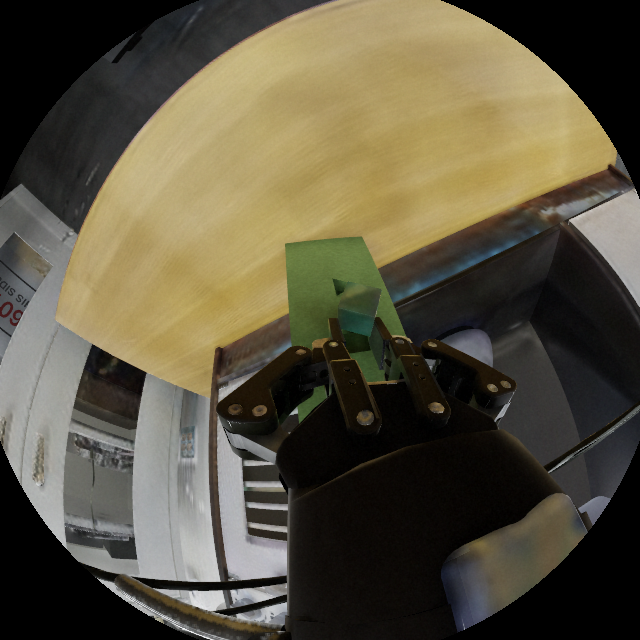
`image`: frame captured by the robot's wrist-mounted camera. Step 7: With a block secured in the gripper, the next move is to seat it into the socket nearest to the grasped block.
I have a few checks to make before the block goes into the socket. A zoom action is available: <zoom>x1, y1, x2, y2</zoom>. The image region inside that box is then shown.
<zoom>330, 260, 430, 360</zoom>
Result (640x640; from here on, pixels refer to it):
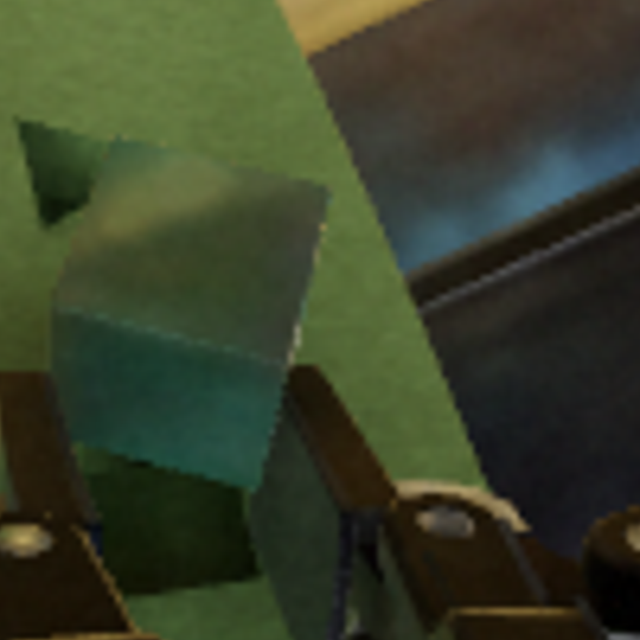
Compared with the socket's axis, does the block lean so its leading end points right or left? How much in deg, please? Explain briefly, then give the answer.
Leading end at (179, 377)
20 mm back along its center line: (192, 272)
If it were straight, that would be at (197, 266)
The difference has a component of 4.1 px left
At about 9.22 px/mm, that's 4.1 / 9.22 = 0.4 mm
Its tail end leans asin(0.4 / 20) = 1° that way, so its leading end points right
=> 1° right
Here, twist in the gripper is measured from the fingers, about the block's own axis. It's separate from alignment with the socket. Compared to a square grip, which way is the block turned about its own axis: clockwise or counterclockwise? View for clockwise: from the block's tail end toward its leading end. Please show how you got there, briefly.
Across its leading end, its midline runs from (77, 351) to (281, 404)
Square in the fingers, that would run from (73, 384) to (282, 371)
So it's rolled about 22° clockwise
=> Clockwise
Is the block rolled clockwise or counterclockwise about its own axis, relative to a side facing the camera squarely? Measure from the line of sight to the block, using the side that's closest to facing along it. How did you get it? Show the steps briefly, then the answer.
Across its leading end, its midline runs from (77, 351) to (281, 404)
Square to the camera, that would run from (74, 363) to (283, 391)
So it's rolled about 8° clockwise
=> Clockwise
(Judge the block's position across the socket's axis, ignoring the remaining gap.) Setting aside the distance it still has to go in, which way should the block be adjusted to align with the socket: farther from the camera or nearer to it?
Nearer
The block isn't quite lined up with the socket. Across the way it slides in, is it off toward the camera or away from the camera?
away
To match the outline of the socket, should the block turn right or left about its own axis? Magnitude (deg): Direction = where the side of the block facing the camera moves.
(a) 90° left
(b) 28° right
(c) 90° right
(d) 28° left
b
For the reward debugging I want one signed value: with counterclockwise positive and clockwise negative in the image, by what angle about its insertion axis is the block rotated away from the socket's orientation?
-28°
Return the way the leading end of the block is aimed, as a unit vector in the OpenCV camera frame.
[0.06, 0.56, 0.83]
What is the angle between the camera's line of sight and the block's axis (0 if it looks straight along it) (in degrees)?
35
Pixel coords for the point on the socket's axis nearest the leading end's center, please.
(176, 418)
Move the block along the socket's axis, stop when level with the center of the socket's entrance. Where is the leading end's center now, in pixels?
(165, 455)
